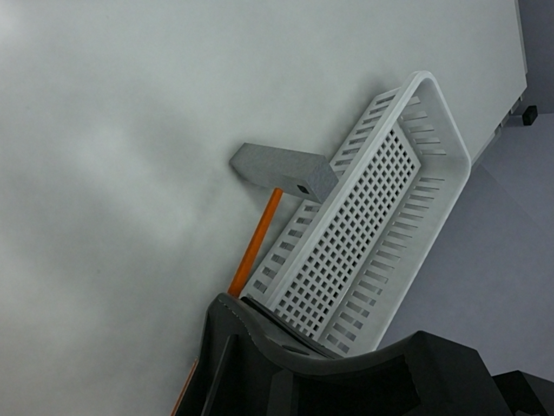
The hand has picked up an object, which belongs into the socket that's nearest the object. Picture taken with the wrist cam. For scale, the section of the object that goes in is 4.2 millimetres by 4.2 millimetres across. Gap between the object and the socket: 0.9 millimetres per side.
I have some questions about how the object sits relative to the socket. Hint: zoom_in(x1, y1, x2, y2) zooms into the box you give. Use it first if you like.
zoom_in(210, 160, 330, 280)
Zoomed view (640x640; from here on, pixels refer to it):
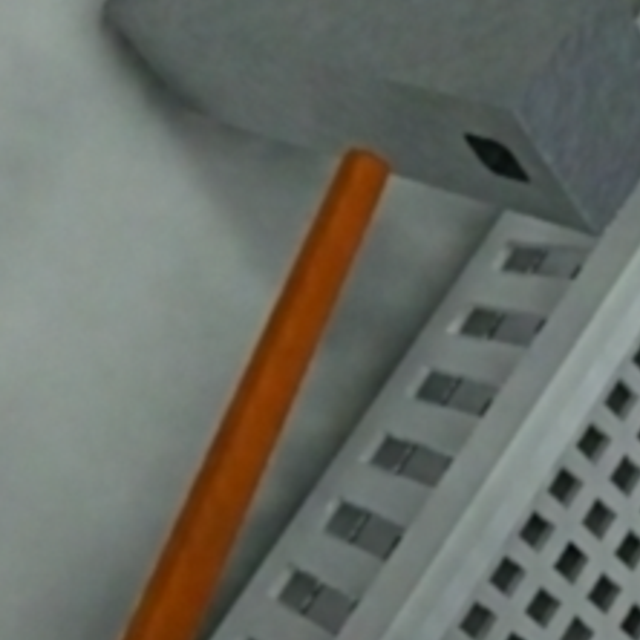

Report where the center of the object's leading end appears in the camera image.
[370, 156]

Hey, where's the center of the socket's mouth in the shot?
[496, 158]

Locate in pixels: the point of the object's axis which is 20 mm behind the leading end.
[281, 356]

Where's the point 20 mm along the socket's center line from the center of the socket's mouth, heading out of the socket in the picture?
[367, 329]

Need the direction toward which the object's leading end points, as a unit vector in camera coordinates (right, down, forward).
[0.40, -0.91, 0.13]

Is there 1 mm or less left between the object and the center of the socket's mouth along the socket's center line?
no

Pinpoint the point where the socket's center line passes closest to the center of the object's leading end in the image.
[458, 209]

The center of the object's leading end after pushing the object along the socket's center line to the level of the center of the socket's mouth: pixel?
[408, 106]

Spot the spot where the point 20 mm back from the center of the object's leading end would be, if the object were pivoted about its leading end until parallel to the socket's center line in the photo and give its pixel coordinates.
[238, 325]

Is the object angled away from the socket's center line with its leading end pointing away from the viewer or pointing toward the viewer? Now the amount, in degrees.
7.7° toward

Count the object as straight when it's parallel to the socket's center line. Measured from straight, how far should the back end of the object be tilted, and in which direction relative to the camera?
7.7°, toward the camera

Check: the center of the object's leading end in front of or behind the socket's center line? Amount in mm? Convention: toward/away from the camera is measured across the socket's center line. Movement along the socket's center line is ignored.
3.3 mm behind

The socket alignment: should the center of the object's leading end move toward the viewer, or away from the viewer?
toward

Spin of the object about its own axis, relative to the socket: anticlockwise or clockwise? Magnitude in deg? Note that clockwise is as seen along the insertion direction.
Unclear from this view: probably between 3.0° clockwise and 27.0° anticlockwise. I'd look again from closer, or from another side.

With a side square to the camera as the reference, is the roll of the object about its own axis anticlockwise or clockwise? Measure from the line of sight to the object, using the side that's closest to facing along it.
clockwise

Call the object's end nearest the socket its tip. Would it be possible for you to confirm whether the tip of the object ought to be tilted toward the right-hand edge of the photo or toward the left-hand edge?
It ought to be tilted toward the right-hand edge.

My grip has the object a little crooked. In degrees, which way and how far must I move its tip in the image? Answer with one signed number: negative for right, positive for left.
-13.7°

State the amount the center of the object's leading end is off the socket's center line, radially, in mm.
9.9
